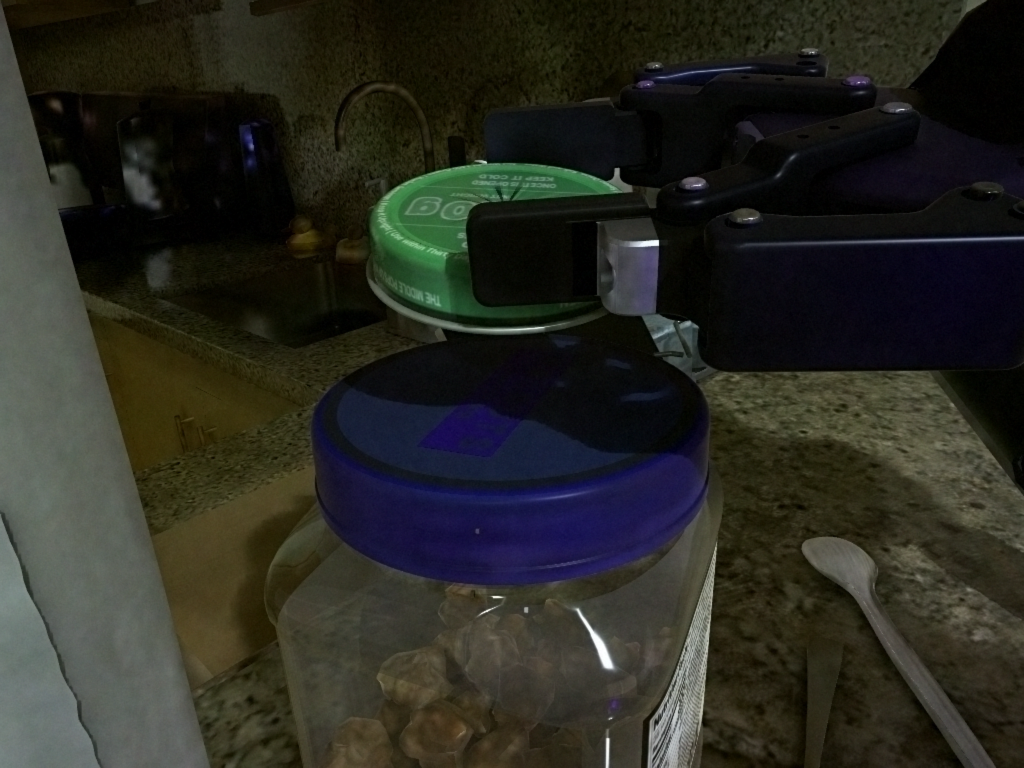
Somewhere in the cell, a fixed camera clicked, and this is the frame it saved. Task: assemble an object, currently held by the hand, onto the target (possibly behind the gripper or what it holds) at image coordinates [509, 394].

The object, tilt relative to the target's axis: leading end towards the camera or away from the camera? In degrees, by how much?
13° away
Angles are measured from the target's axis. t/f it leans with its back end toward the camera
true
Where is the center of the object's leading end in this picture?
(505, 264)
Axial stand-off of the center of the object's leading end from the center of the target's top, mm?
39 mm
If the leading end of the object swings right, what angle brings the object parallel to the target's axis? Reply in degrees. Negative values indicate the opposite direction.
1
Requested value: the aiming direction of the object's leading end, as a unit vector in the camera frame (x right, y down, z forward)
[0.00, 0.81, 0.58]
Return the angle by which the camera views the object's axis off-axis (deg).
64
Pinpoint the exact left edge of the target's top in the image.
(315, 402)
